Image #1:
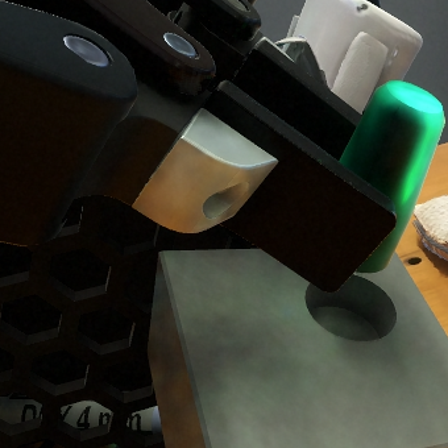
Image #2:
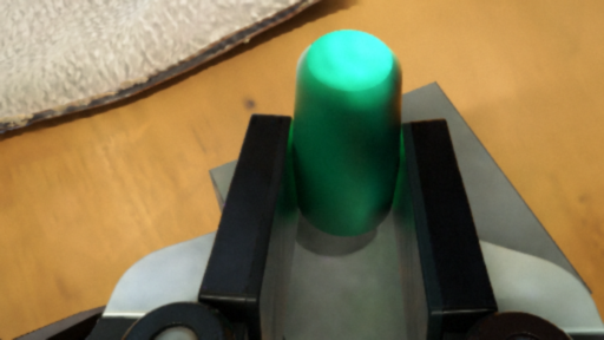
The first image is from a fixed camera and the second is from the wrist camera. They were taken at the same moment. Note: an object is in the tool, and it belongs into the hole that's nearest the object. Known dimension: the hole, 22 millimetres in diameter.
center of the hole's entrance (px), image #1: x=351, y=305
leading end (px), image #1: x=351, y=243
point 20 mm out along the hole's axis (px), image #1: x=377, y=237
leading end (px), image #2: x=343, y=192
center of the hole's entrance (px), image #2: x=332, y=208
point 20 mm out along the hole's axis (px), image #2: x=339, y=162
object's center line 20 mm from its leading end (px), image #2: x=352, y=124
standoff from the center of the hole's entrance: 17.3 mm
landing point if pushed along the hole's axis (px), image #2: x=337, y=229
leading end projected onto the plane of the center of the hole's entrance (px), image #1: x=330, y=302
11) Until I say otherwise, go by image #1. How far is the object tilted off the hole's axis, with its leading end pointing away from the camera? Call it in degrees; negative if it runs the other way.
-1
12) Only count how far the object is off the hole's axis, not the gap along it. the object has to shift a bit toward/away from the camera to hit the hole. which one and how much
away, 1.7 mm
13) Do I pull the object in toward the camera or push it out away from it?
Push it out away from the camera, 1.7 mm.
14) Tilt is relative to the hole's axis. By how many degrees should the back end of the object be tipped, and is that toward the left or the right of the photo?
4°, toward the left.
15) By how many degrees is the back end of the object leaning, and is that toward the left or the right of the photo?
4°, toward the right.
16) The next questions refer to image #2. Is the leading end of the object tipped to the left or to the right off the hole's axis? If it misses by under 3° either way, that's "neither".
neither
